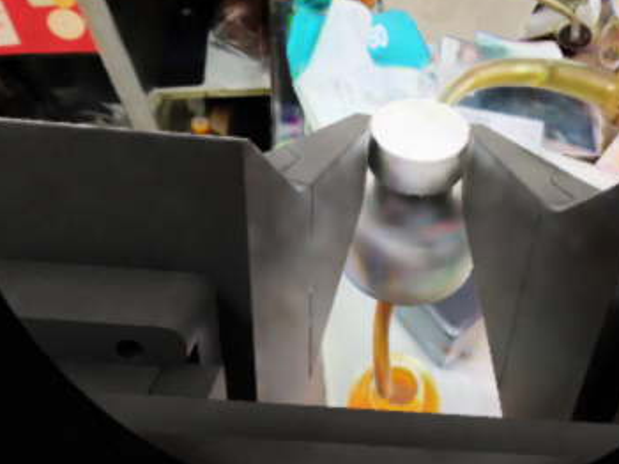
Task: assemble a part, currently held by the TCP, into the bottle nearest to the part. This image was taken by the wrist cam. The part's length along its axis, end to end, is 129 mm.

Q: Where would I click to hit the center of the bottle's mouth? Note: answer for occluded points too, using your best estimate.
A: (398, 385)

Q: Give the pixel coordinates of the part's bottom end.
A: (384, 391)

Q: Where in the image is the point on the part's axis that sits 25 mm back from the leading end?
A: (387, 358)

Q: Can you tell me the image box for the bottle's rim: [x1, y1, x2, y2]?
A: [380, 366, 416, 404]

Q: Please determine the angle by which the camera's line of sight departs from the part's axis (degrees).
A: 24

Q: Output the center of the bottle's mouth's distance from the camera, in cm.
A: 22.4 cm

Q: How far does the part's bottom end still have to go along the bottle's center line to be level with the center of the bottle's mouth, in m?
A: 0.007 m

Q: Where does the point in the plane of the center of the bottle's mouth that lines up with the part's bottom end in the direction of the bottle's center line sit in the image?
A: (383, 396)

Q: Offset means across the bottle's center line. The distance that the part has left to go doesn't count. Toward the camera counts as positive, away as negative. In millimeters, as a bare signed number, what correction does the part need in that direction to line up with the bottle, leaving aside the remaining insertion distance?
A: -5

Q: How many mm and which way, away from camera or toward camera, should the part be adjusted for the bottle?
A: 5 mm away from the camera.

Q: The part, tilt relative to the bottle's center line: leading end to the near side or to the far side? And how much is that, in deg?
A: 7° to the near side

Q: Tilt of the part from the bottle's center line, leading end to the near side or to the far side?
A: near side

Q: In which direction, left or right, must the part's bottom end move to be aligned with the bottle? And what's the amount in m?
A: 0.005 m right

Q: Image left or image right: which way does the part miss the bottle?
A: Image left

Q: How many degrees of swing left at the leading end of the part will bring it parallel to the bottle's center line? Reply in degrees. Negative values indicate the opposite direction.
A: 1

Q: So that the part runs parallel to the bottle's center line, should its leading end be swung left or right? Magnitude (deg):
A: 1° left
